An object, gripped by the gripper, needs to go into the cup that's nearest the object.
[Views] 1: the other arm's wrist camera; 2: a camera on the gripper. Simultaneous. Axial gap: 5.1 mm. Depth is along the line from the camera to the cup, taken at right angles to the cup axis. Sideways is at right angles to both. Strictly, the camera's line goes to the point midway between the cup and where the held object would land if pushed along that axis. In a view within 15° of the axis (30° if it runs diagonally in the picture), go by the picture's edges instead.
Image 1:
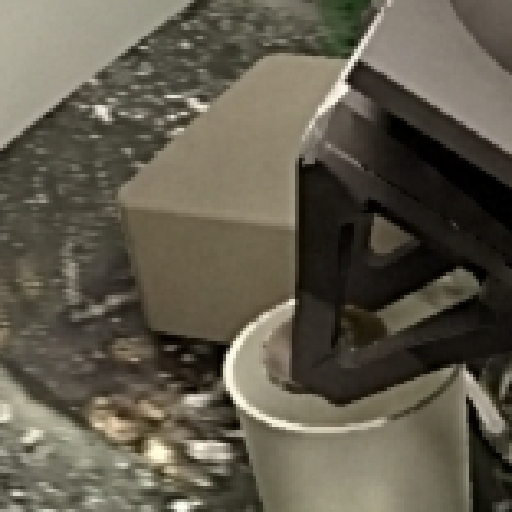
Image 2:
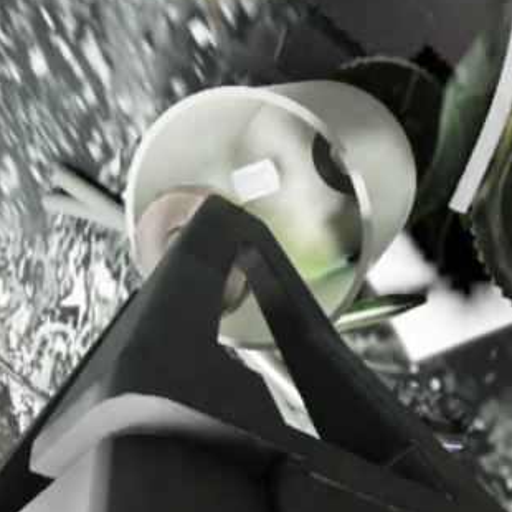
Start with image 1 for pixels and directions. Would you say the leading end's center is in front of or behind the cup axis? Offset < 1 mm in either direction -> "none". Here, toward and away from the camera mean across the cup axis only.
in front
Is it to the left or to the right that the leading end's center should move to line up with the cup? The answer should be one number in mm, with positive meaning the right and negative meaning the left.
4.5
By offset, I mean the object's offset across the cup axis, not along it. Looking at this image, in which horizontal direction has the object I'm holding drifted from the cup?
To the left.
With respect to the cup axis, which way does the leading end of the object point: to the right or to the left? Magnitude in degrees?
right, 2 deg
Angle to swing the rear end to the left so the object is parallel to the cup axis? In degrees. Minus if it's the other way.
-2
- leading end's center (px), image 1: [327, 358]
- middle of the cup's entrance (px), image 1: [345, 354]
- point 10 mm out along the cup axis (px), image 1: [340, 321]
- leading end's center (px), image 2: [201, 250]
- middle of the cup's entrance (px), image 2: [239, 226]
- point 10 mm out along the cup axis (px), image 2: [219, 238]
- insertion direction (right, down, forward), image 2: [0.44, -0.33, 0.83]
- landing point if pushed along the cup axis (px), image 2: [211, 243]
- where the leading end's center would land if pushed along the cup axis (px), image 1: [330, 374]
